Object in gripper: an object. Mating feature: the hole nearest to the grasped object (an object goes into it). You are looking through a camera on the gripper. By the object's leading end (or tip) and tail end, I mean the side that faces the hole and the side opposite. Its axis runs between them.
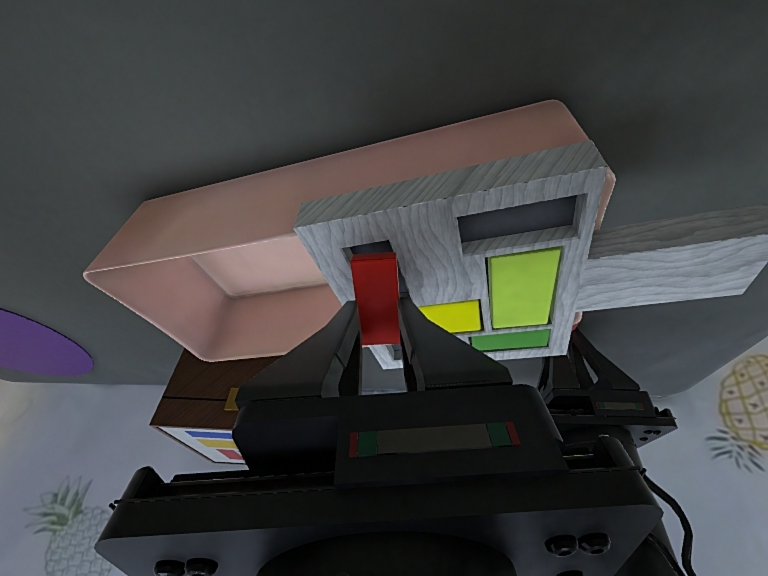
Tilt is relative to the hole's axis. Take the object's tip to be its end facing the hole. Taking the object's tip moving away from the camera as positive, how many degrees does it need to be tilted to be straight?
-23.5°
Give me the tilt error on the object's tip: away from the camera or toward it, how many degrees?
Away from the camera, 23.5°
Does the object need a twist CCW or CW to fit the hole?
It needs a 10.7° twist CCW.
